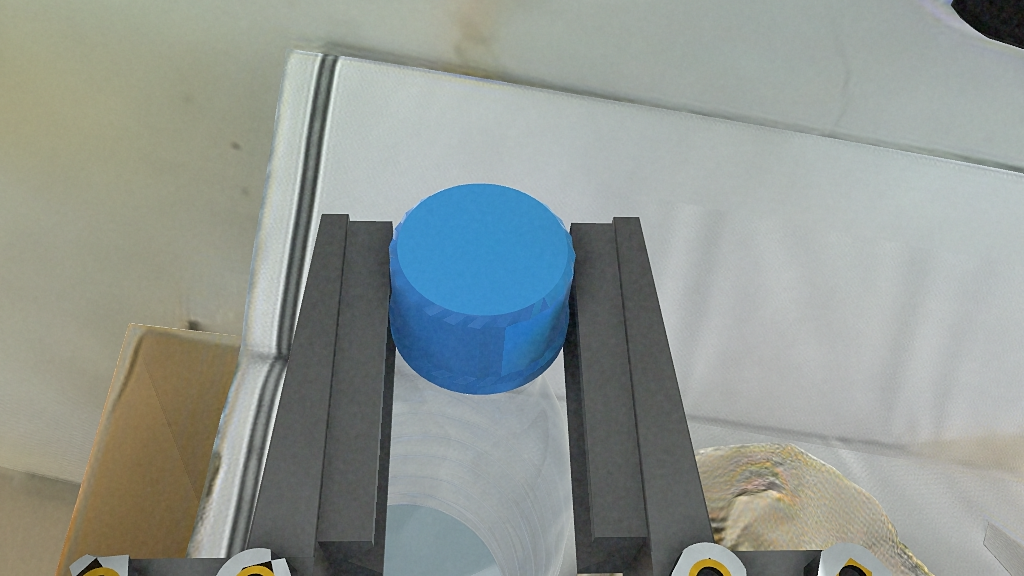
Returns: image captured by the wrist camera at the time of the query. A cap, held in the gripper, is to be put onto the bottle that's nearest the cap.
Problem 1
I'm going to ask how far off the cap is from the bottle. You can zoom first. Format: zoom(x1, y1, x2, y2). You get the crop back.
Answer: zoom(300, 190, 580, 470)
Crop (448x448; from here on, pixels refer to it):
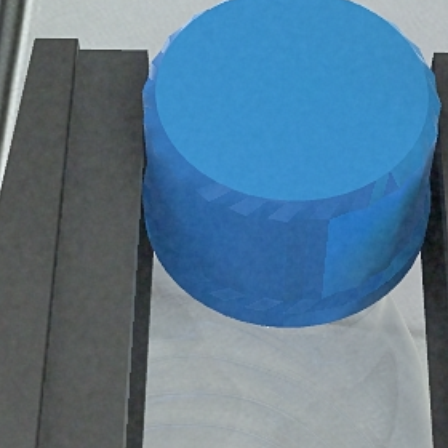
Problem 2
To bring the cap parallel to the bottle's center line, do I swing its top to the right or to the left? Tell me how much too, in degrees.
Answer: right, 7 degrees
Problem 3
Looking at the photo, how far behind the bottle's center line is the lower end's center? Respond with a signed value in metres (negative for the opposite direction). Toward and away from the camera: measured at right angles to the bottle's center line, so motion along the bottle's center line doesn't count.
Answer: -0.0020
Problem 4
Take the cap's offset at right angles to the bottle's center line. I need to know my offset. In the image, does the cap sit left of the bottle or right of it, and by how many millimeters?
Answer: Left of it, 2.0 mm
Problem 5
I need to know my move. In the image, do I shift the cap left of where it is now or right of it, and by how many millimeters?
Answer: Right of it, 2.0 mm
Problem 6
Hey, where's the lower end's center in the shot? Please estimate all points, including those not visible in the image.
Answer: (287, 203)
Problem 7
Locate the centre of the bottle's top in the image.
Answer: (294, 236)
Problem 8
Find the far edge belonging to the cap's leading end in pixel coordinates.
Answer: (317, 97)
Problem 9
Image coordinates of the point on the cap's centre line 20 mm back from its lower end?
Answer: (292, 94)
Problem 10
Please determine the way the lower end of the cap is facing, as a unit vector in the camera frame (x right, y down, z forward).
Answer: [-0.06, 0.59, 0.80]
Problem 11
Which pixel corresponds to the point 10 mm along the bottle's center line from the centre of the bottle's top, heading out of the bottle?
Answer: (308, 190)
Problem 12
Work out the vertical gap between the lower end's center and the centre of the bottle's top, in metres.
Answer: 0.0091 m
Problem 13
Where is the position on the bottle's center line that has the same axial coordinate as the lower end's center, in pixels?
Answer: (307, 195)
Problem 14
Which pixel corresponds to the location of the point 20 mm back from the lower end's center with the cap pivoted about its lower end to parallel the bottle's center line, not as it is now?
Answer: (316, 97)
